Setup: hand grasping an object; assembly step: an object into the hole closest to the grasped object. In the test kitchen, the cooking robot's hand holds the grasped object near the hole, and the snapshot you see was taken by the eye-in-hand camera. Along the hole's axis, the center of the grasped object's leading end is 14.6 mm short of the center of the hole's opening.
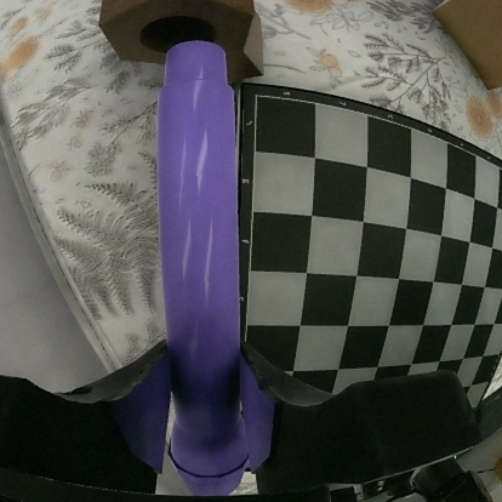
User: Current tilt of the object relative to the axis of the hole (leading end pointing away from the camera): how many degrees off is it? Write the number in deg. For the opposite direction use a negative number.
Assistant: 1

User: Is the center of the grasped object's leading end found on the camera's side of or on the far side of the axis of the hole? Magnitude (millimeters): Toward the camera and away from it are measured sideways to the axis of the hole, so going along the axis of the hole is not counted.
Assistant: 6.8 mm to the camera's side

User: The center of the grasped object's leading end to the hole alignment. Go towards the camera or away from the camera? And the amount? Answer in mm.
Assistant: 6.8 mm away

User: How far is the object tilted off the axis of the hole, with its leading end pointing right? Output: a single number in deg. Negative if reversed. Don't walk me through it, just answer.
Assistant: 0
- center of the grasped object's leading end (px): [195, 53]
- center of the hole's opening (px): [178, 36]
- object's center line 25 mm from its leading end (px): [195, 102]
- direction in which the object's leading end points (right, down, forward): [-0.02, -0.94, -0.35]
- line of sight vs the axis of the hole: 56°
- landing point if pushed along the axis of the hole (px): [195, 28]
